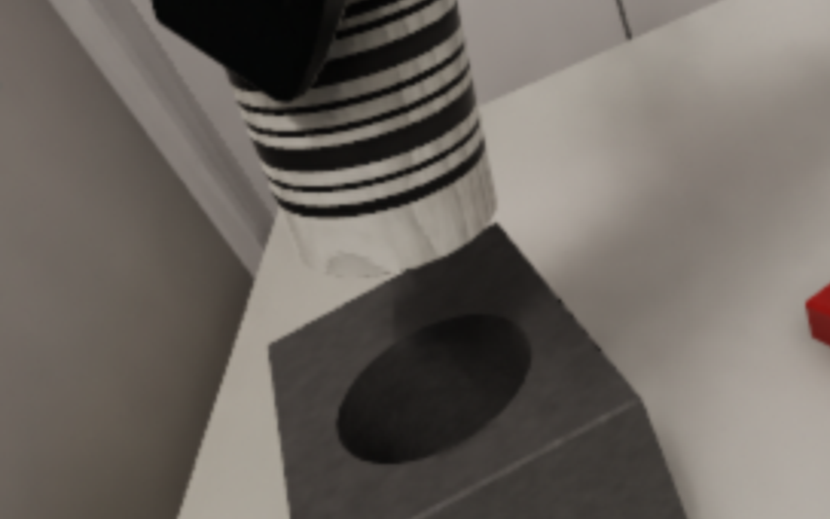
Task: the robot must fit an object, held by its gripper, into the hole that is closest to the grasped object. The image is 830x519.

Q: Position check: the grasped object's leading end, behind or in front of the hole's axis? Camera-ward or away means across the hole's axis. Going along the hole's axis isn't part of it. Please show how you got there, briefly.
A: Lower end at [395, 222], hole at [431, 383]
Gap along the axis ≈ 27.7 mm
Pushed straight in, it lands at [463, 347]
Its miss has a component of 15.3 px away from the viewer
Scale that way ≈ 2.99 px/mm
Offset = 15.3 / 2.99 = 5.1 mm
Final answer: Behind
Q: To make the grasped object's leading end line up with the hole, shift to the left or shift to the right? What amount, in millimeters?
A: Left, 8.3 mm
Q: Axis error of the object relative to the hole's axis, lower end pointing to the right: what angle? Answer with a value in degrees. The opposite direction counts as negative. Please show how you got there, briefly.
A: Lower end at [395, 222]
20 mm back along its center line: [360, 101]
If it were straight, that would be at [335, 110]
The difference has a component of 26.0 px to the right
At about 6.69 px/mm, that's 26.0 / 6.69 = 3.9 mm
Its rear end leans asin(3.9 / 20) = 11° that way, so its lower end points to the left
Final answer: -11
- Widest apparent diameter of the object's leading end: 206 px
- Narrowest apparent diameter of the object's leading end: 91 px
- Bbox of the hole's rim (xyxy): [336, 314, 530, 464]
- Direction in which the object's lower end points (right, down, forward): [0.19, 0.75, 0.63]
